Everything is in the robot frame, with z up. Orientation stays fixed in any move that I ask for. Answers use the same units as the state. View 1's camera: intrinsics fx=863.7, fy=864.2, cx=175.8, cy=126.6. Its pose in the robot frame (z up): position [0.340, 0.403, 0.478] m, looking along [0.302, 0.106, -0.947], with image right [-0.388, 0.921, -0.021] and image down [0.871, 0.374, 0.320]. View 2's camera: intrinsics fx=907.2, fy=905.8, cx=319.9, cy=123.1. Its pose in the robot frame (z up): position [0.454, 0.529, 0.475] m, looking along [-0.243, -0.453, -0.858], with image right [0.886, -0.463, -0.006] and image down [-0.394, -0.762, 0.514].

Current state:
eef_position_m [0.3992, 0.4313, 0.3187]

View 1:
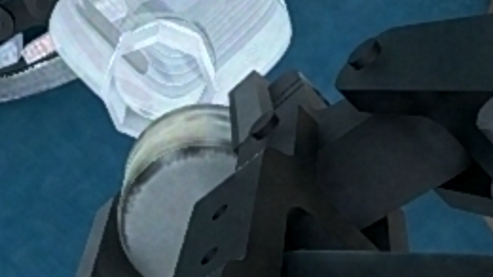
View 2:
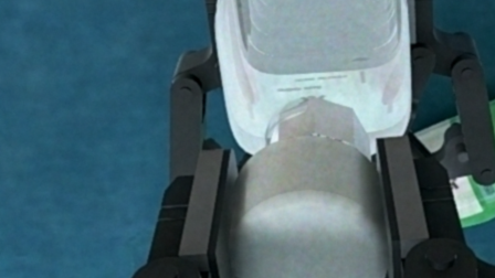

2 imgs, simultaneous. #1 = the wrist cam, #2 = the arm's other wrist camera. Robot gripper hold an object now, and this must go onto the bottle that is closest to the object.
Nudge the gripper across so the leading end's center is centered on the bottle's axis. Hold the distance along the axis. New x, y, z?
[0.3942, 0.4177, 0.3187]
